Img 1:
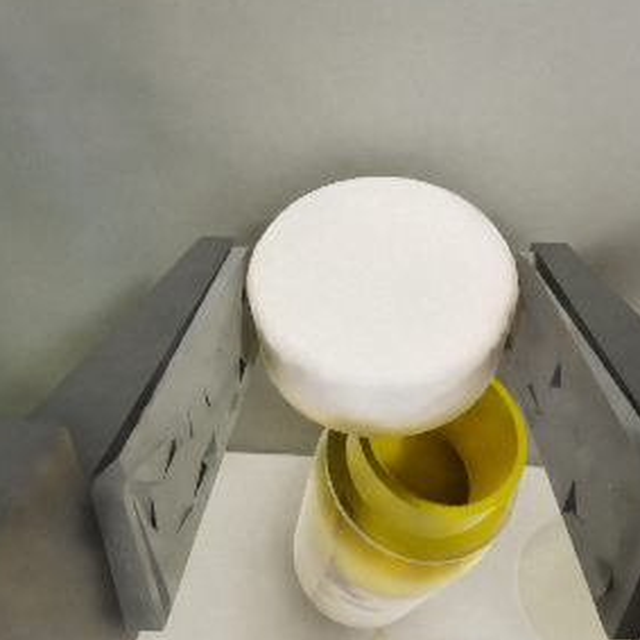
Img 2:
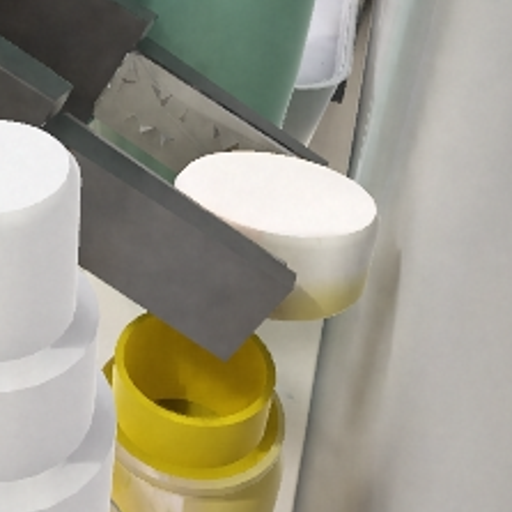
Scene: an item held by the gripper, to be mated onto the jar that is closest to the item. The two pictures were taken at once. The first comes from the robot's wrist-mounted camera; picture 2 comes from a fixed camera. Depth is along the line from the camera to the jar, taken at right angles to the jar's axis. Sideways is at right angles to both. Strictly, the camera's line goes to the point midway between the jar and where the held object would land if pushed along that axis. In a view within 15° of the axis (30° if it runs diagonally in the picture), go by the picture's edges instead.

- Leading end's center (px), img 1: (380, 330)
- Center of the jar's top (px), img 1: (443, 425)
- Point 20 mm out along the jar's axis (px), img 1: (489, 354)
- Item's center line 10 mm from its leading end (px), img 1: (382, 282)
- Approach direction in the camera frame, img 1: [-0.18, 0.61, 0.78]
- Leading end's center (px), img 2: (260, 266)
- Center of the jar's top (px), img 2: (194, 361)
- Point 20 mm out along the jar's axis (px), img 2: (208, 269)
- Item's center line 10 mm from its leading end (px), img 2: (271, 212)
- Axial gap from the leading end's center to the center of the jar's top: 0.0132 m
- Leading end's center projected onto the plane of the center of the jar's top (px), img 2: (248, 324)
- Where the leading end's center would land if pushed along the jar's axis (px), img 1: (364, 379)

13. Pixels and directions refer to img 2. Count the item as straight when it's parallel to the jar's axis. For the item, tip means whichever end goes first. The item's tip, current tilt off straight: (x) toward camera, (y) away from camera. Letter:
x

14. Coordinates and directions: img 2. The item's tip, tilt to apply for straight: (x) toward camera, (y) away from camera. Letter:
y

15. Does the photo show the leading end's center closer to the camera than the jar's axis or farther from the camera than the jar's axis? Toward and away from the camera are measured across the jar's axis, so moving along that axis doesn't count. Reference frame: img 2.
Farther

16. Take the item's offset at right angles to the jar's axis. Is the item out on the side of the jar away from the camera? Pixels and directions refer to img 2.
Yes
